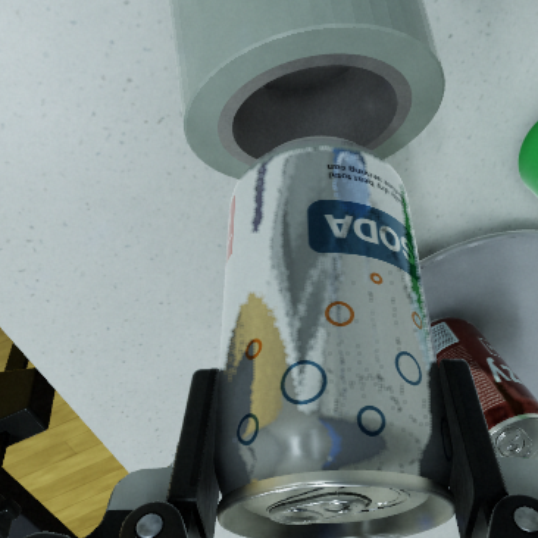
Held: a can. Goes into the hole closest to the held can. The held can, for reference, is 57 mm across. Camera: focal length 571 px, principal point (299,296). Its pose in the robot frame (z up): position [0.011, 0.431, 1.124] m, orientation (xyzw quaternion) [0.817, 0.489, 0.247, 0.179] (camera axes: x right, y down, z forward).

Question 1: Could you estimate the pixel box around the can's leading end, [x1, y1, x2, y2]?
[246, 133, 387, 235]
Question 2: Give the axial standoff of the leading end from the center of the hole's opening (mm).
30.3
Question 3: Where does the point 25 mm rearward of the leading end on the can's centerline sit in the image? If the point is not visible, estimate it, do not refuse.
(320,248)
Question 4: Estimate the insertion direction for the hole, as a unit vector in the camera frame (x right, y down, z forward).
[-0.16, -0.95, 0.28]
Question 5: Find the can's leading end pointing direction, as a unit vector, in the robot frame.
[-0.27, 0.33, -0.91]
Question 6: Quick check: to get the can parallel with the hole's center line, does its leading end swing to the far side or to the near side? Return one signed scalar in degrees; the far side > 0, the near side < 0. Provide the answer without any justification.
-19
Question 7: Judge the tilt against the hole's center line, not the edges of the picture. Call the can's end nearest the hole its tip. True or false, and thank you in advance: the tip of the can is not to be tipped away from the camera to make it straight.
True
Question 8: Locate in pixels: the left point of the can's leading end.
(248,199)
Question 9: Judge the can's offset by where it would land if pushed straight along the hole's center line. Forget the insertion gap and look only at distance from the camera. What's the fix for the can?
Move it away from the camera.
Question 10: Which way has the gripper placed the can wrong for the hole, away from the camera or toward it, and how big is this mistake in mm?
Toward the camera, 7.9 mm.
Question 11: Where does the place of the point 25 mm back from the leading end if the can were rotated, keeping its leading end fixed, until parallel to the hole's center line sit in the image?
(330,259)
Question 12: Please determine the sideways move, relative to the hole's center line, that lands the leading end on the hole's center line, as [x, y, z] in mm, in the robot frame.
[7.0, 3.1, -4.1]
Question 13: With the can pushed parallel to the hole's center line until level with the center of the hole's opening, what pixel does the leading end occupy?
(302,111)
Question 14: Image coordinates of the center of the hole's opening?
(315,122)
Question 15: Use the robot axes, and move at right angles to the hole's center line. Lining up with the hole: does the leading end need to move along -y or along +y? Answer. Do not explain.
+y
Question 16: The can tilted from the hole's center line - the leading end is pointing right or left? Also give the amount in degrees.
5 degrees right
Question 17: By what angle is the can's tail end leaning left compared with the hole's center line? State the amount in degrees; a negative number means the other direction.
5
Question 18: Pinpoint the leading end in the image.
(317,189)
